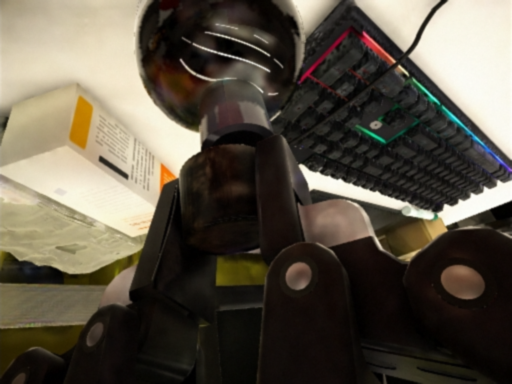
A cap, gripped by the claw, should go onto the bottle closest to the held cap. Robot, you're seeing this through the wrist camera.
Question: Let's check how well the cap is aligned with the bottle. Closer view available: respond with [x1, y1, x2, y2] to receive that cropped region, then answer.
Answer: [140, 100, 310, 270]
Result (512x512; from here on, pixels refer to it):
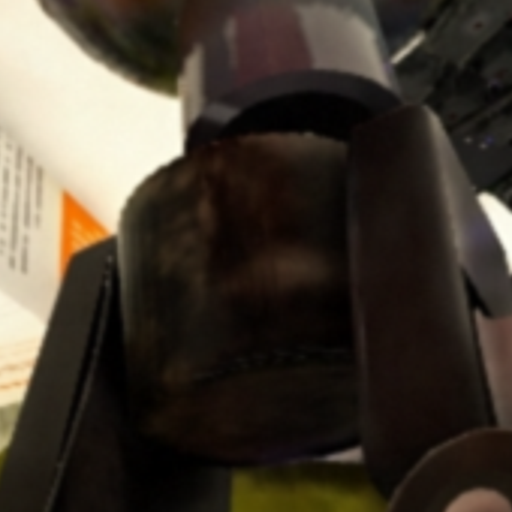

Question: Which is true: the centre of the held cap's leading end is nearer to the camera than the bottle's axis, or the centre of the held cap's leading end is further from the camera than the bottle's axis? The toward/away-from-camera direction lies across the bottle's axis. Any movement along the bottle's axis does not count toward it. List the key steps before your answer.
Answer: Leading end at [261, 221], bottle at [298, 149]
Gap along the axis ≈ 5.9 mm
Pushed straight on, it lands at [253, 172]
Its miss has a component of 15.9 px further from the camera
Scale that way ≈ 6.1 px/mm
Offset = 15.9 / 6.1 = 2.6 mm
=> Further

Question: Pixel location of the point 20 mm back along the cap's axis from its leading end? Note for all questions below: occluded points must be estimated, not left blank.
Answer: [289, 416]

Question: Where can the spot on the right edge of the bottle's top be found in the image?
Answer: [411, 132]

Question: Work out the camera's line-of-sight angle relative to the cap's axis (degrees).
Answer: 57°

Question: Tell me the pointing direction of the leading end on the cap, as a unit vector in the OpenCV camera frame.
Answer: [-0.17, -0.86, 0.48]

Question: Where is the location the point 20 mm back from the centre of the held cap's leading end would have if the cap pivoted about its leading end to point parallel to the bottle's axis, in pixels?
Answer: [289, 417]

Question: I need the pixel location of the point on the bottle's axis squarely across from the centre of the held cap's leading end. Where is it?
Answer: [307, 199]
